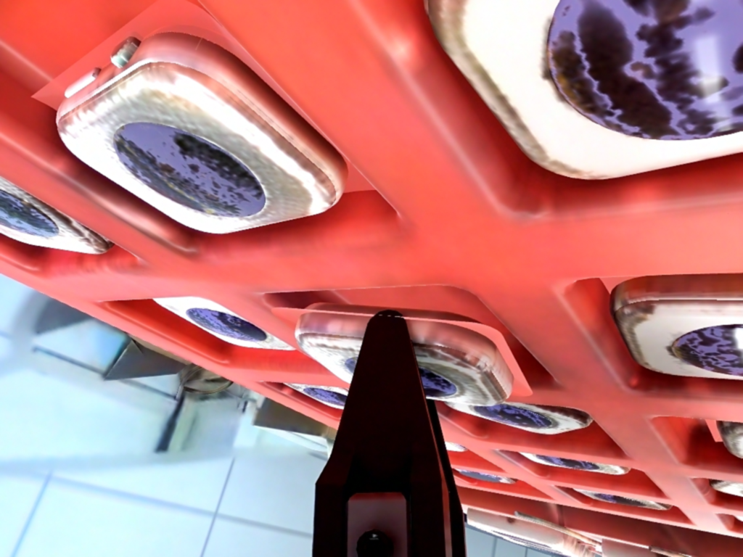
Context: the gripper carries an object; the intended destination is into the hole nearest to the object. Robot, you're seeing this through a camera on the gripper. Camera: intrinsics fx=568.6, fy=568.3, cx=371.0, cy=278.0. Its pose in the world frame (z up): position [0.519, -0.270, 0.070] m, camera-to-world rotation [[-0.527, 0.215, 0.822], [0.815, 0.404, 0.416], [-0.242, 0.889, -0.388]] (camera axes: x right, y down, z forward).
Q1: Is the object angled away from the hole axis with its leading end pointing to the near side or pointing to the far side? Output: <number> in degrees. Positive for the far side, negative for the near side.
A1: 1
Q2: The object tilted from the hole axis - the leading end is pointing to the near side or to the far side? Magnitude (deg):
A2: far side, 1°
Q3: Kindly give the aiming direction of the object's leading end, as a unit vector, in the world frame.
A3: [0.01, 0.01, -1.00]
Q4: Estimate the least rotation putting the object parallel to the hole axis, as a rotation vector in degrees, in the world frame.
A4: [-1, 0, 0]
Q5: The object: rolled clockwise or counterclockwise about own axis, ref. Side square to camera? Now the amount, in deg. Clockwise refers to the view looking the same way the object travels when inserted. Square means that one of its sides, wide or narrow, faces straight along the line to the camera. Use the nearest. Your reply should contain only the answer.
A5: counterclockwise, 24°
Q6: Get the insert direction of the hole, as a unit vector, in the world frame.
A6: [0.00, 0.00, -1.00]
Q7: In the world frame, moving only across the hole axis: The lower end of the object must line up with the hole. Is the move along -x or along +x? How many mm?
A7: +x, 6 mm
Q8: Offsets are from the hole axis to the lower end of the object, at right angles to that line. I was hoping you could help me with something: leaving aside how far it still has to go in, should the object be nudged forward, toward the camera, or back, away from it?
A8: back
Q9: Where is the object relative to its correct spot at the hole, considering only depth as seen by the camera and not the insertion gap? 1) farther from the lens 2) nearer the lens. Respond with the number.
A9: 2
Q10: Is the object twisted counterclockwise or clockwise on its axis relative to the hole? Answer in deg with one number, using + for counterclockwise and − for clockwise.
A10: -11
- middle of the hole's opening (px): (409, 342)
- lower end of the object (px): (409, 337)
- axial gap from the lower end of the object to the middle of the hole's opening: 1 mm
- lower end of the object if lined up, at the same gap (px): (408, 346)
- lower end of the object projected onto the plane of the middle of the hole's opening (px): (410, 334)
